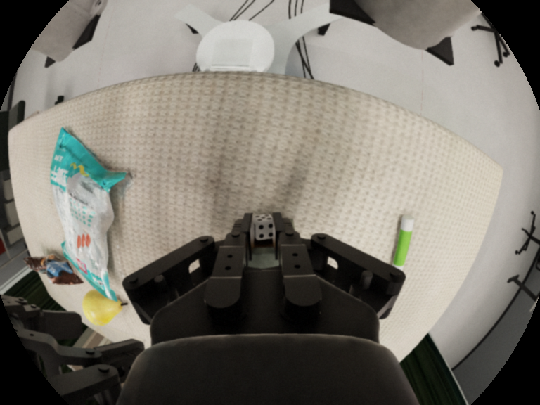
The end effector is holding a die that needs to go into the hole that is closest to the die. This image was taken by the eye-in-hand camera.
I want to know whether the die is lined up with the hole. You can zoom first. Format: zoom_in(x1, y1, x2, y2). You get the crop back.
zoom_in(220, 200, 320, 300)
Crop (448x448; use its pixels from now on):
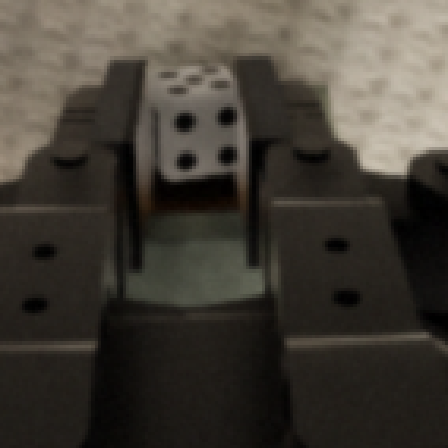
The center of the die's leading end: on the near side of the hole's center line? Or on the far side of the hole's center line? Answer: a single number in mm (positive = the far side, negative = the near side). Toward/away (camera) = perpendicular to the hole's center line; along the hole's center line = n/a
0
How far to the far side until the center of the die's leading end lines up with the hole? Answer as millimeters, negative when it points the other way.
0
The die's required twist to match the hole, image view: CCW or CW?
CW
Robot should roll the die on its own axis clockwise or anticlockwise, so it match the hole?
clockwise
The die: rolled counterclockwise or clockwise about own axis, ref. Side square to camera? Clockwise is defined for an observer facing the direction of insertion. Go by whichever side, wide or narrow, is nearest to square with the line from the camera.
counterclockwise
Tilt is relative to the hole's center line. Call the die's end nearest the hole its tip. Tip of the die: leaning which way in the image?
Left
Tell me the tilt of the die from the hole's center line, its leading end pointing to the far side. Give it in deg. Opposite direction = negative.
0
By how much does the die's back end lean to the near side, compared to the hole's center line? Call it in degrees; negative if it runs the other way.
0
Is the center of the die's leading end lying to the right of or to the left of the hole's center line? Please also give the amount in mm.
0 mm
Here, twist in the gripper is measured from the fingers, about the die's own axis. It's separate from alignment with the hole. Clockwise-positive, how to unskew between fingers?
+14°
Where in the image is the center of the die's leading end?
(196, 160)
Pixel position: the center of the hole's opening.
(196, 181)
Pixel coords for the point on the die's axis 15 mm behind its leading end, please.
(194, 84)
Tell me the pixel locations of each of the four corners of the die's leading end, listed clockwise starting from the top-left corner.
(146, 147), (225, 137), (250, 173), (163, 185)
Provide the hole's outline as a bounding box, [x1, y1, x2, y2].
[135, 154, 250, 211]
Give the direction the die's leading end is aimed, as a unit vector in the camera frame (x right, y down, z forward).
[0.01, 0.95, 0.30]
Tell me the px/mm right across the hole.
5.5
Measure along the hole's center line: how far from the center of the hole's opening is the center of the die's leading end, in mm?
4 mm
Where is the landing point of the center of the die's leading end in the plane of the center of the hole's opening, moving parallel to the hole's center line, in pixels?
(198, 180)
